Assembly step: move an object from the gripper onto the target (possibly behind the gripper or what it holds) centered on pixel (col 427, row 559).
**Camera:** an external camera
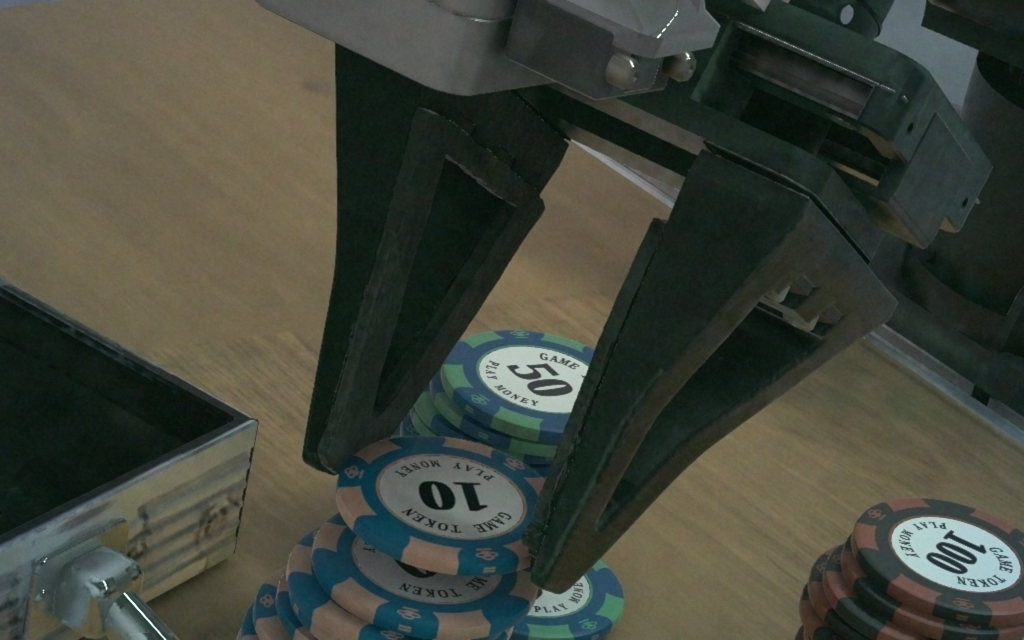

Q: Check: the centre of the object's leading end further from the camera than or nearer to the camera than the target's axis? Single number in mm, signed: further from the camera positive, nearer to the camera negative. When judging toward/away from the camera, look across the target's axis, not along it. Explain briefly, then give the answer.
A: Leading end at (448, 511), target at (427, 559)
Gap along the axis ≈ 8.3 mm
Pushed straight on, it lands at (439, 551)
Its miss has a component of 10.7 px further from the camera
Scale that way ≈ 3.06 px/mm
Offset = 10.7 / 3.06 = 3.5 mm
So: 3.5
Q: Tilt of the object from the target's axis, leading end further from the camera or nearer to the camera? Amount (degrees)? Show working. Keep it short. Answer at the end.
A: Leading end at (448, 511)
10 mm back along its center line: (458, 463)
If it were straight, that would be at (459, 462)
The difference has a component of 0.7 px nearer to the camera
At about 2.94 px/mm, that's 0.7 / 2.94 = 0.2 mm
Its upper end leans asin(0.2 / 10) = 1° that way, so its leading end points further from the camera
So: Further, 1°
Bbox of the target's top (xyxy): [314, 497, 540, 626]
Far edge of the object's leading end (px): (461, 453)
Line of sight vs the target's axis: 58°
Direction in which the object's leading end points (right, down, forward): [-0.18, 0.86, 0.48]
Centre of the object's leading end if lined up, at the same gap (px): (436, 519)
